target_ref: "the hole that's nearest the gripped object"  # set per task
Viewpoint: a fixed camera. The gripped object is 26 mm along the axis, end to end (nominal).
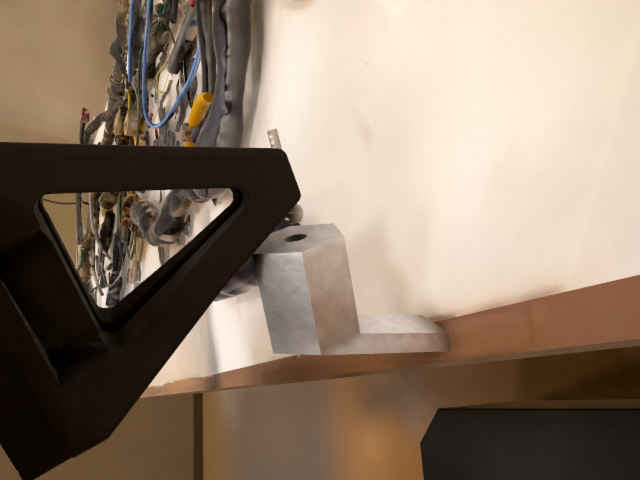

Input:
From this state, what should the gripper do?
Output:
Swing the gripped object's rear end 3° to the right and 5° toward the viewer, pivoting on its leading end. Move the gripped object 0.8 mm to the left. Then guide it straight in.
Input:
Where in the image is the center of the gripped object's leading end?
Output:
(295, 222)
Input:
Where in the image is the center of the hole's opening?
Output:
(295, 237)
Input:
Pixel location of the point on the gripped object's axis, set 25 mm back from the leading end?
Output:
(273, 133)
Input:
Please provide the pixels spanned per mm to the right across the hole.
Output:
3.6
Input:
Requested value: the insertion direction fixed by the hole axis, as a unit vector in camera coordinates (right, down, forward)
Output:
[0.17, 0.94, 0.28]
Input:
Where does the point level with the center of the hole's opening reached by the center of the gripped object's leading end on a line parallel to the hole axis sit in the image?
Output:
(298, 237)
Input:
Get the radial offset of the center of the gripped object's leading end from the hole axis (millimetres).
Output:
0.8 mm
